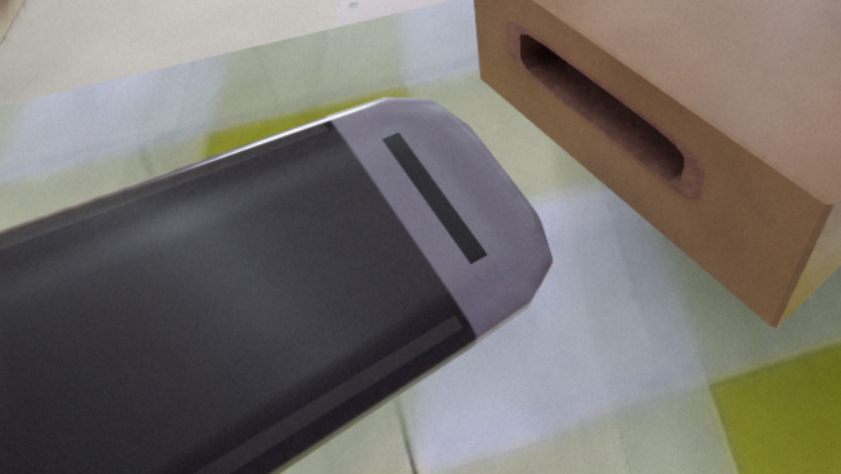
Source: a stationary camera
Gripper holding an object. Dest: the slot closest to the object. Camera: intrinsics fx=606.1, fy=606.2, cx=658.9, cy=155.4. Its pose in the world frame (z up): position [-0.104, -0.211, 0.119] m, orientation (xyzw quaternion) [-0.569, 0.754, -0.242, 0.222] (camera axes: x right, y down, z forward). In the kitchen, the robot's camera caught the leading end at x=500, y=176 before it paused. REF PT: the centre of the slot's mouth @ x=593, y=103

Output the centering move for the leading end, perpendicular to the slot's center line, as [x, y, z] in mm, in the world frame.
[0.4, -1.2, 4.9]
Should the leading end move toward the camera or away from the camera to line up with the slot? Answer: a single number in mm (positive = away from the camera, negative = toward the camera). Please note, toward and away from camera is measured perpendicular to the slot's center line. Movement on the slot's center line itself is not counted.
-4
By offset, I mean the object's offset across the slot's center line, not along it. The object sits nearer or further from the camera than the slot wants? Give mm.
Further, 4 mm.
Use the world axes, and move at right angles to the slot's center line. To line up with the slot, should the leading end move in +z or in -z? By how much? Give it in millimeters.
5 mm +z
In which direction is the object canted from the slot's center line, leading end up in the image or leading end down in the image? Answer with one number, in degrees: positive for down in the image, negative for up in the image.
1
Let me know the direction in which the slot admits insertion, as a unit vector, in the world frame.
[0.48, -0.84, -0.25]
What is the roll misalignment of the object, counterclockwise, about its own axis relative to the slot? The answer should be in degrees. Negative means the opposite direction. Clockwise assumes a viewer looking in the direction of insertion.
-15
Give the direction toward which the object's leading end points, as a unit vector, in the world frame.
[0.47, -0.84, -0.26]
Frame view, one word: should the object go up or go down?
up
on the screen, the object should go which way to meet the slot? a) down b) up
b
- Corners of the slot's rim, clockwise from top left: x=519, y=26, x=687, y=151, x=678, y=191, x=520, y=66
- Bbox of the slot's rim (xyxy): [519, 26, 687, 191]
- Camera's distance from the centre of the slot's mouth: 8.5 cm
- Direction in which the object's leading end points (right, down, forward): [0.71, -0.40, 0.59]
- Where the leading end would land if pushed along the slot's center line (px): x=591, y=130
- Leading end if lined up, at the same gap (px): x=499, y=147
